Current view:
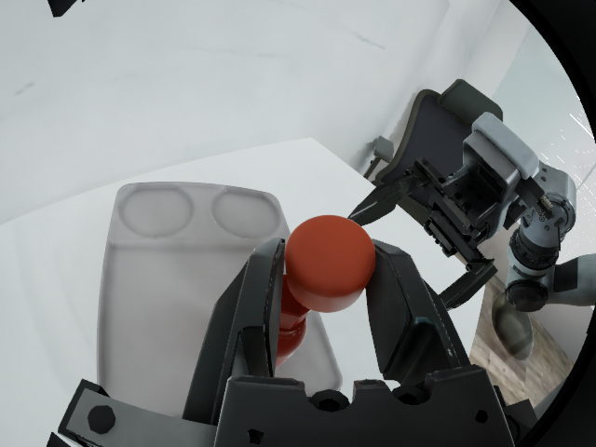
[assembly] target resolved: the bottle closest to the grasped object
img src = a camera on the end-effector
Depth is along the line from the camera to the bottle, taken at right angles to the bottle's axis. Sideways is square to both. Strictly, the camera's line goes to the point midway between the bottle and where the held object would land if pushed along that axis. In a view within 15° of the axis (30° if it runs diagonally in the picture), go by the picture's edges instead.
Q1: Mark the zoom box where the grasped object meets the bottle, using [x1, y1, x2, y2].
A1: [210, 220, 430, 440]
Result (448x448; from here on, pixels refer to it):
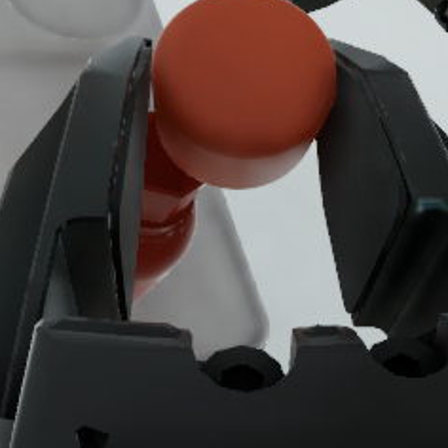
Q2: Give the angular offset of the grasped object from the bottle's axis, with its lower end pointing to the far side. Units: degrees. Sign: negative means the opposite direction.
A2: +21
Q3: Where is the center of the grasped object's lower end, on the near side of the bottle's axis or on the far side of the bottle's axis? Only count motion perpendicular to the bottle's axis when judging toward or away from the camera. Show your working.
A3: Lower end at (236, 113), bottle at (166, 152)
Gap along the axis ≈ 35.9 mm
Pushed straight on, it lands at (170, 196)
Its miss has a component of 33.8 px to the near side
Scale that way ≈ 3.36 px/mm
Offset = 33.8 / 3.36 = 10.1 mm
So: Near side
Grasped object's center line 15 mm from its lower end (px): (244, 76)
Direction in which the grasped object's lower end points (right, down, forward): [0.00, 0.57, 0.82]
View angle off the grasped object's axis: 25 degrees
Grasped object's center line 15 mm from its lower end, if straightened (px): (273, 63)
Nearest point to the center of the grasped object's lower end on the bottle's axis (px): (227, 62)
